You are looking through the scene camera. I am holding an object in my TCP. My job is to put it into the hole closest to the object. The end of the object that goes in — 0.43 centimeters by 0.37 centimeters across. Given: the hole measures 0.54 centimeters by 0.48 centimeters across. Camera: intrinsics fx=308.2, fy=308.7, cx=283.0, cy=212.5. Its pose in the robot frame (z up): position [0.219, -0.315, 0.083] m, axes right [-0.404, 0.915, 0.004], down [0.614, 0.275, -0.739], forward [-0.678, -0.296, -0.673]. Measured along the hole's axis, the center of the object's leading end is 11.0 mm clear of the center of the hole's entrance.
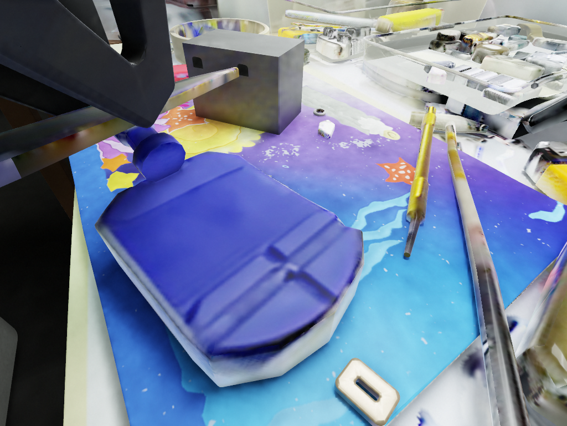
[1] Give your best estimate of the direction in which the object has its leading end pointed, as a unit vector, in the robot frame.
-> [-0.98, -0.10, -0.15]

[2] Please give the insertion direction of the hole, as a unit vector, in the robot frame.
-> [-1.00, 0.00, 0.00]

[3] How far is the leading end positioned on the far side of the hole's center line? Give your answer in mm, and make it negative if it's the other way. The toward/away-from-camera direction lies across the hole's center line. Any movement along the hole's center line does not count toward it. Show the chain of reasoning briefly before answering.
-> Leading end at (237, 71), hole at (242, 70)
Gap along the axis ≈ 11.0 mm
Pushed straight in, it lands at (249, 63)
Its miss has a component of 9.2 px toward the camera
Scale that way ≈ 1.9 px/mm
Offset = 9.2 / 1.9 = 4.8 mm
=> -4.8

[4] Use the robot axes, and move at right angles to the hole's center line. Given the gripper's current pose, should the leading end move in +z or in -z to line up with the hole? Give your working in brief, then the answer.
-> Move down in the image ≈ 0.7 mm, along [0.00, 0.52, -0.86]
Move away from the camera ≈ 4.9 mm, along [0.00, -0.86, -0.52]
z: 0.7 × -0.86 + 4.9 × -0.52 = -3.2 mm
=> -z

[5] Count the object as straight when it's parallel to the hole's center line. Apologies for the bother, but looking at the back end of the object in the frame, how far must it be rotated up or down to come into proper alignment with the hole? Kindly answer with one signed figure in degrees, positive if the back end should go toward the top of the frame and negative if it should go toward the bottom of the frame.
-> -4°

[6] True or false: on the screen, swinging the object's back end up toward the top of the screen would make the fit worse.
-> True

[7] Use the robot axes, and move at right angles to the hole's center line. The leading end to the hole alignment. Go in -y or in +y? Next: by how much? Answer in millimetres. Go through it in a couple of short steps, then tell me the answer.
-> Move down in the image ≈ 0.7 mm, along [0.00, 0.52, -0.86]
Move away from the camera ≈ 4.9 mm, along [0.00, -0.86, -0.52]
y: 0.7 × 0.52 + 4.9 × -0.86 = -3.8 mm
=> 3.8 mm -y

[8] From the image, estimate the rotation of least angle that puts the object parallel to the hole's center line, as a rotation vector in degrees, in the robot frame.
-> [0, 9, -6]

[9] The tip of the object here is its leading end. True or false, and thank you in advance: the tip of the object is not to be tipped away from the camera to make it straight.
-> True

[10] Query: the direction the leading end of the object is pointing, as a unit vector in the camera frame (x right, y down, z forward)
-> [0.30, -0.52, 0.80]

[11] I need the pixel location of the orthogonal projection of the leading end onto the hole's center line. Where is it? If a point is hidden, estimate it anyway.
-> (229, 77)

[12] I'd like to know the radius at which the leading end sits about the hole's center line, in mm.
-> 4.9

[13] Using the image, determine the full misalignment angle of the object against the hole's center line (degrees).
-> 11
